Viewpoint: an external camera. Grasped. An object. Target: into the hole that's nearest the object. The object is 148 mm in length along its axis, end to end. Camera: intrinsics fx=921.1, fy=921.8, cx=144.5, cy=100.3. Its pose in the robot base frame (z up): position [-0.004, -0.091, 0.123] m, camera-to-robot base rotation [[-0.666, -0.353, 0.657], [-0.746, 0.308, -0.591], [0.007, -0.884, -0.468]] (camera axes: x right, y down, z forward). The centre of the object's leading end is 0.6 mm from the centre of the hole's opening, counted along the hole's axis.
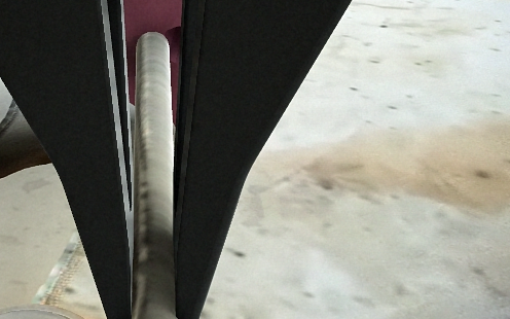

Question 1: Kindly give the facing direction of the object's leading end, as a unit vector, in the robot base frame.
[0.72, -0.69, 0.07]

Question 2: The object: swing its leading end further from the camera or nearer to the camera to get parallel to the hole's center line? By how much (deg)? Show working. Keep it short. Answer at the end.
Leading end at (152, 43)
50 mm back along its center line: (145, 171)
If it were straight, that would be at (118, 154)
The difference has a component of 10.5 px further from the camera
At about 4.55 px/mm, that's 10.5 / 4.55 = 2.3 mm
Its rear end leans asin(2.3 / 50) = 3° that way, so its leading end points nearer to the camera
=> 3° further

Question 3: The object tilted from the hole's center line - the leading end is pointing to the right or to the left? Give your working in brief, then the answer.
Leading end at (152, 43)
50 mm back along its center line: (145, 171)
If it were straight, that would be at (118, 154)
The difference has a component of 30.7 px to the right
At about 5.39 px/mm, that's 30.7 / 5.39 = 5.7 mm
Its rear end leans asin(5.7 / 50) = 7° that way, so its leading end points to the left
=> left

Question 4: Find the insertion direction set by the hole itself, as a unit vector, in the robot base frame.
[0.65, -0.76, 0.00]

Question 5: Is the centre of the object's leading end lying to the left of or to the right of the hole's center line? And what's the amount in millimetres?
6.5 mm left

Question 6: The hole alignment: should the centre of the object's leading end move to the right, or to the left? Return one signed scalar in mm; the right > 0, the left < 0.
6.5

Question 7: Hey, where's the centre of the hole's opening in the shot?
(181, 44)

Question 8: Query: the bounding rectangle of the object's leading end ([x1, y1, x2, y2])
[136, 29, 169, 57]

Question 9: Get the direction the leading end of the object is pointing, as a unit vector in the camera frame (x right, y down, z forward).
[0.03, -0.53, 0.85]

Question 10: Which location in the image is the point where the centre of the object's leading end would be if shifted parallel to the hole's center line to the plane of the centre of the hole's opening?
(153, 42)

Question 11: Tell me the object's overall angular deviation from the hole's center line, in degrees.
7
